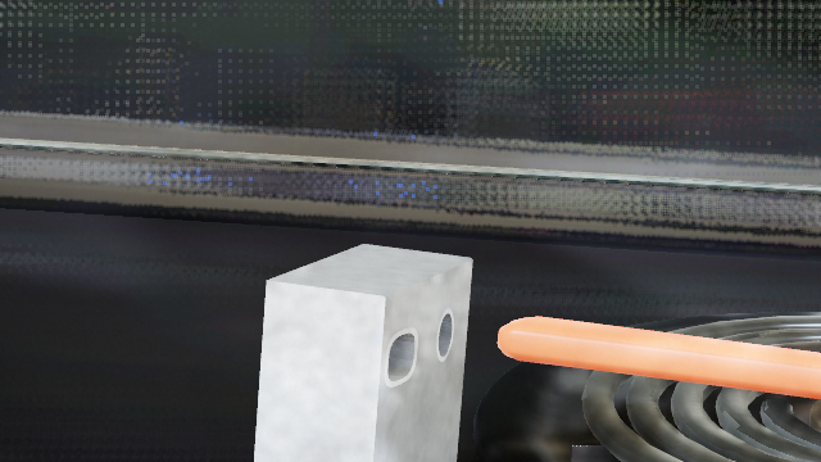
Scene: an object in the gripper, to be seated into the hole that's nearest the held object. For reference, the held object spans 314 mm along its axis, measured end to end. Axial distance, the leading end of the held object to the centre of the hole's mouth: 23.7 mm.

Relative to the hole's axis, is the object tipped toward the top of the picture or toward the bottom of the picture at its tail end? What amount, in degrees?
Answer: 0°

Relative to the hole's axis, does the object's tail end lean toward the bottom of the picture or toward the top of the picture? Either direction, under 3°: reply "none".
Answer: none

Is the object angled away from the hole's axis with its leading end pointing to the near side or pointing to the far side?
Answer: far side
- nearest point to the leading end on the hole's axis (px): [506, 371]
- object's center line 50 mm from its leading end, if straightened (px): [735, 366]
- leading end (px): [505, 335]

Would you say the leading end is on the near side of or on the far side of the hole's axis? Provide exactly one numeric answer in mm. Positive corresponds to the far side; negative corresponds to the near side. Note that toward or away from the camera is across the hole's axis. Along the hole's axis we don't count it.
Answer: -5
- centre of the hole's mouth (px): [401, 357]
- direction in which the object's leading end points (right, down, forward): [-0.90, -0.10, 0.43]
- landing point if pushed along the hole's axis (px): [399, 320]
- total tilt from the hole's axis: 8°
